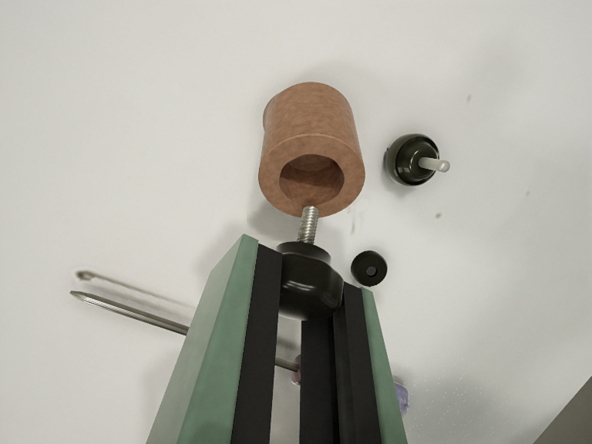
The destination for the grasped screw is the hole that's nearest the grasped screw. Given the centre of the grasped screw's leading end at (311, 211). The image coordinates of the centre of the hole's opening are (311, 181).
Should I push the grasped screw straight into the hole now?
Not yet. Tilt the grasped screw's tail end 10.0° right and 11.3° towards the camera, pivoting on its leading end. Move the grasped screw 3 mm towards the camera. Then slide it straight in.
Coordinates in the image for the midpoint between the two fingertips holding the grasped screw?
(292, 289)
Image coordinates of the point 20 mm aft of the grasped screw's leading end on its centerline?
(301, 263)
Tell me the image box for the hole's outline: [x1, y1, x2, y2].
[279, 154, 344, 205]
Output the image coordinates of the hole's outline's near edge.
(310, 153)
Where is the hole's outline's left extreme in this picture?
(278, 182)
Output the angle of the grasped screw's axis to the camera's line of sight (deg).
55.8
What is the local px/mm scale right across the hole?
2.8
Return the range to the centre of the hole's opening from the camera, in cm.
12.2 cm
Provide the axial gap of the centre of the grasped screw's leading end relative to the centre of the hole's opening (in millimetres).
13
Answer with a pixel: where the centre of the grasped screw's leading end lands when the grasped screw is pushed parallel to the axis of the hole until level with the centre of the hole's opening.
(310, 187)
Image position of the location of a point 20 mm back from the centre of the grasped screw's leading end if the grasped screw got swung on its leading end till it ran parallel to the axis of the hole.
(312, 257)
